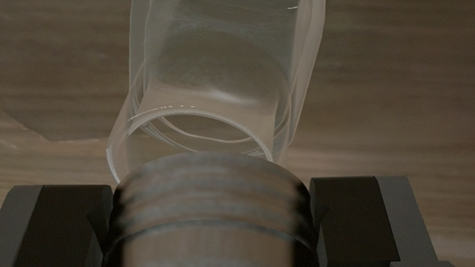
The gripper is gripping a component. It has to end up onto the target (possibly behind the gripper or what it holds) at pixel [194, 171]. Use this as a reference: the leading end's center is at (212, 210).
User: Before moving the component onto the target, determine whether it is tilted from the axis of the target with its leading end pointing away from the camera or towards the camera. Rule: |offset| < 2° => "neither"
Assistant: towards
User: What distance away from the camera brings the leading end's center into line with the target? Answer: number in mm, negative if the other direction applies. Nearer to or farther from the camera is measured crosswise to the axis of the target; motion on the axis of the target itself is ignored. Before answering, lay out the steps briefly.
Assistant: Leading end at (212, 210), target at (194, 171)
Gap along the axis ≈ 3.8 mm
Pushed straight on, it lands at (216, 193)
Its miss has a component of 16.5 px away from the camera
Scale that way ≈ 3.96 px/mm
Offset = 16.5 / 3.96 = 4.2 mm
Answer: -4.2
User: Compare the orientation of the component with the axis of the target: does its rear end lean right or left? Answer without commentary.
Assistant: right
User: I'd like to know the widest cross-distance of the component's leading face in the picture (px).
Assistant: 198
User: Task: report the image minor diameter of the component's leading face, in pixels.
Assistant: 104
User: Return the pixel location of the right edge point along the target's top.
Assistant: (283, 191)
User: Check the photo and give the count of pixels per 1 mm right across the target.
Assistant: 6.0
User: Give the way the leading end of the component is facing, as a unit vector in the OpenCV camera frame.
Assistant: [-0.01, -0.77, 0.63]
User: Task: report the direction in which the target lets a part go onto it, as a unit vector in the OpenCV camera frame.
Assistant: [0.12, -0.66, 0.74]
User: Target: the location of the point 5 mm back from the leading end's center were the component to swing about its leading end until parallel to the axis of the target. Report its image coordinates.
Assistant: (208, 235)
